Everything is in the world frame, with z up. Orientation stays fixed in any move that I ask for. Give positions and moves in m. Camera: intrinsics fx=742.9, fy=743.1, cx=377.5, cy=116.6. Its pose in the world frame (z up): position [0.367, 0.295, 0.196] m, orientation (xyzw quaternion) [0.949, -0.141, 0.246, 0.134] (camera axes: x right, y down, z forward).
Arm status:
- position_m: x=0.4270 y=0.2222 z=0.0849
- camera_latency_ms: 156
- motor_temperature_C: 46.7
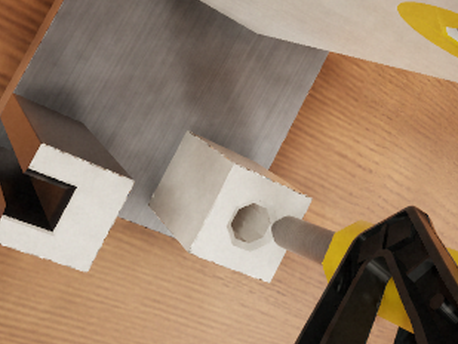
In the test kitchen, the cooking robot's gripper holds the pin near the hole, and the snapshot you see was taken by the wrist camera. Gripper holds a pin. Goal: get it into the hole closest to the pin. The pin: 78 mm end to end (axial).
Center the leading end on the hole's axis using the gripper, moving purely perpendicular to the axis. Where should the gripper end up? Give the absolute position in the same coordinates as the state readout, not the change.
x=0.4216 y=0.2249 z=0.0849
